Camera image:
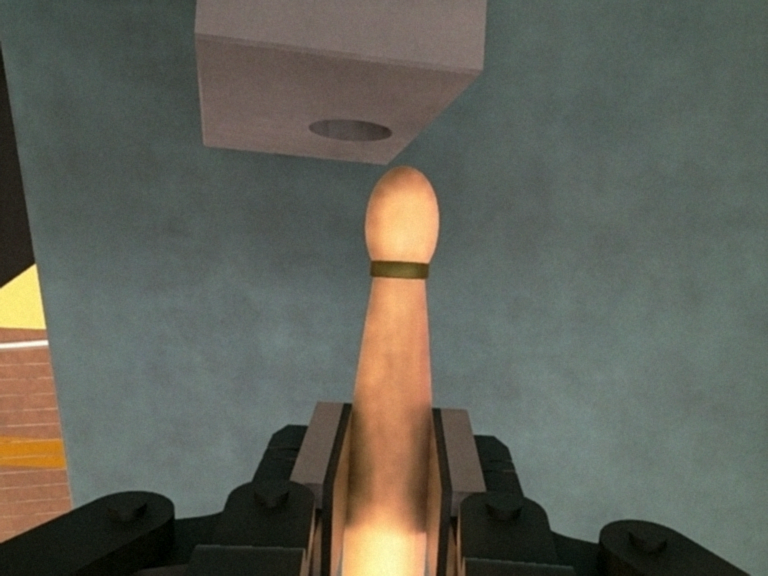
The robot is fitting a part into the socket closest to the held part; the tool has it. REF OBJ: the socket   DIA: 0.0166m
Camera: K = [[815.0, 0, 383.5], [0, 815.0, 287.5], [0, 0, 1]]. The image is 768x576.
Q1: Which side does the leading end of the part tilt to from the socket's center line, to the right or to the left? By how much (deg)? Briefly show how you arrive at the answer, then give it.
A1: Leading end at (405, 166)
50 mm back along its center line: (390, 432)
If it were straight, that would be at (389, 435)
The difference has a component of 1.9 px to the right
At about 5.38 px/mm, that's 1.9 / 5.38 = 0.4 mm
Its back end leans asin(0.4 / 50) = 0° that way
Answer: 0 deg

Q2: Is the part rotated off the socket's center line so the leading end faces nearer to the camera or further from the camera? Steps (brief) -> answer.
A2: If it were straight, the part would be seen about 78° from end-on
It's seen about 82° from end-on
Its back end leans 82 - 78 = 4° further from the camera, so its leading end points nearer to the camera
Answer: nearer

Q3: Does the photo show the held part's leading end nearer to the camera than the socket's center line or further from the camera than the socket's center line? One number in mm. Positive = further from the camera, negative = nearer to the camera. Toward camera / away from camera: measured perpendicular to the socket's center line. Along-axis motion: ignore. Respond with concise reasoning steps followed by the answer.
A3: Leading end at (405, 166), socket at (350, 130)
Gap along the axis ≈ 8.0 mm
Pushed straight in, it lands at (407, 124)
Its miss has a component of 10.0 px nearer to the camera
Scale that way ≈ 1.33 px/mm
Offset = 10.0 / 1.33 = 7.5 mm
Answer: -7.5
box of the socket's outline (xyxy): [308, 119, 392, 141]
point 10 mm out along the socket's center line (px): (347, 181)
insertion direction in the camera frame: [0.06, -1.00, 0.06]
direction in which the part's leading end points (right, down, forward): [0.06, -1.00, -0.01]
